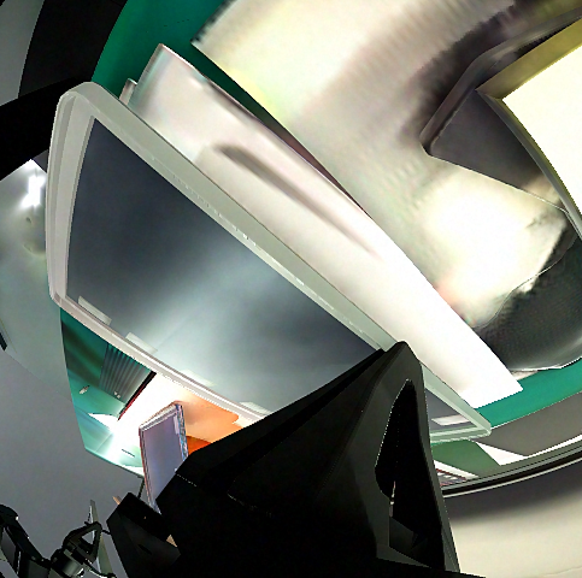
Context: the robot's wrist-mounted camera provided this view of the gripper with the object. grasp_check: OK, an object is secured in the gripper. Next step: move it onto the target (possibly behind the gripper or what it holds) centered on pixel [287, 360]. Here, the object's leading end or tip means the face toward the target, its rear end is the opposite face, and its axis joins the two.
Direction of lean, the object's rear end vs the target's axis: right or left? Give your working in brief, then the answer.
Leading end at (262, 372)
10 mm back along its center line: (257, 389)
If it were straight, that would be at (258, 388)
The difference has a component of 0.9 px left
At about 1.9 px/mm, that's 0.9 / 1.9 = 0.5 mm
Its rear end leans asin(0.5 / 10) = 3° that way, so its leading end points right
Answer: left
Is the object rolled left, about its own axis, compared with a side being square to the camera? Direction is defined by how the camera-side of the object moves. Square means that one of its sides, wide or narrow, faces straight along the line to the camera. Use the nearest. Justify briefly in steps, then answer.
Across its leading end, its midline runs from (57, 227) to (390, 435)
Square to the camera, that would run from (76, 294) to (457, 421)
So it's rolled about 30° right
Answer: no
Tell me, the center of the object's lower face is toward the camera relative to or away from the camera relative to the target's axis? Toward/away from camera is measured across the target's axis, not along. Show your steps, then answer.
Leading end at (262, 372), target at (287, 360)
Gap along the axis ≈ 22.4 mm
Pushed straight on, it lands at (271, 339)
Its miss has a component of 15.4 px toward the camera
Scale that way ≈ 0.88 px/mm
Offset = 15.4 / 0.88 = 17.5 mm
Answer: toward
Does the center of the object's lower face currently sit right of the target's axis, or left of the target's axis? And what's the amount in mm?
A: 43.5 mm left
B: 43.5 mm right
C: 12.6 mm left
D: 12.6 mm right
C
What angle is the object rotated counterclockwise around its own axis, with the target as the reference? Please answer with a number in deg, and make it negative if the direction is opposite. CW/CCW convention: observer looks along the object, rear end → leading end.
-5
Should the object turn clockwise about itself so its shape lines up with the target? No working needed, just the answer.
no
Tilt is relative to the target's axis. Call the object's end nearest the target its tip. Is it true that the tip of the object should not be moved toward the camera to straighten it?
Yes
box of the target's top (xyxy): [75, 39, 526, 446]
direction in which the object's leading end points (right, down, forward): [0.17, -0.75, 0.63]
